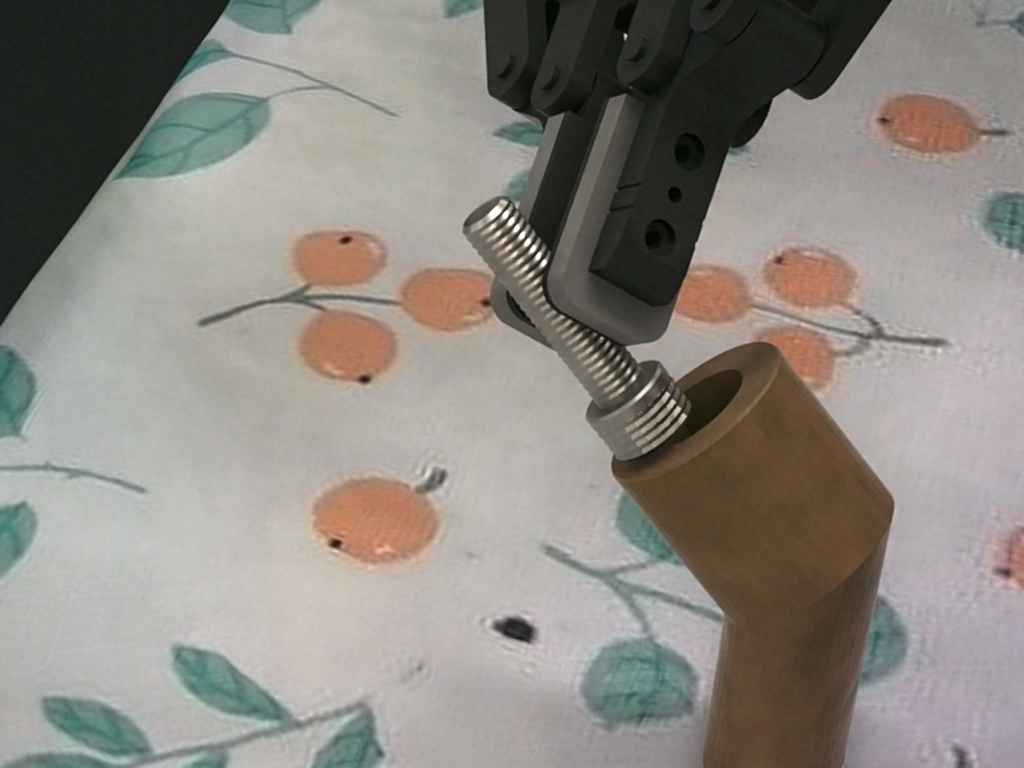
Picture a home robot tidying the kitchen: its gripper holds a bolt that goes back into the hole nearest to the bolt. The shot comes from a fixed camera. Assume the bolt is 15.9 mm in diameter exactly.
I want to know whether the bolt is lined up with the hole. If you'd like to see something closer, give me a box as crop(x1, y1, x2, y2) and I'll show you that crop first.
crop(380, 160, 780, 560)
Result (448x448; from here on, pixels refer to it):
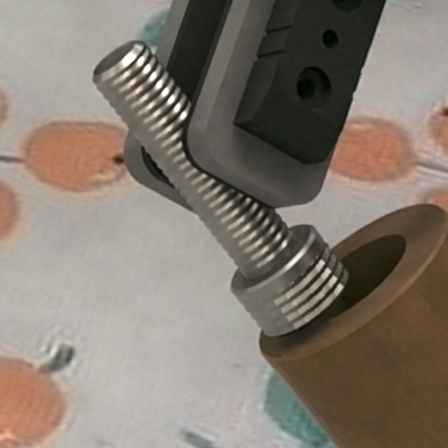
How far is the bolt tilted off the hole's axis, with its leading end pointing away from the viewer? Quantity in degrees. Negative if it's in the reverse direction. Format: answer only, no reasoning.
1
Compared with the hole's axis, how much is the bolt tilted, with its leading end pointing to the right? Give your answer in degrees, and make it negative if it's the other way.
-1
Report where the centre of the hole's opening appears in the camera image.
(351, 279)
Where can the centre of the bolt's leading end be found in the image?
(309, 305)
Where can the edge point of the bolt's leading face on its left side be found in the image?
(267, 338)
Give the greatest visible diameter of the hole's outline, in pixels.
136
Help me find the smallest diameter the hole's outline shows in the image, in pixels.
45
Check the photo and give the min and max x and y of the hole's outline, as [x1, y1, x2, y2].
[296, 234, 406, 325]
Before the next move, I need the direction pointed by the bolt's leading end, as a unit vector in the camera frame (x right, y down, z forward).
[0.59, 0.74, 0.30]
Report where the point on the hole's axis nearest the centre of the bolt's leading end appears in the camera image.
(345, 272)
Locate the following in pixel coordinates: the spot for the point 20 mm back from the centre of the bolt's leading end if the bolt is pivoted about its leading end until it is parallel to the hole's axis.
(230, 207)
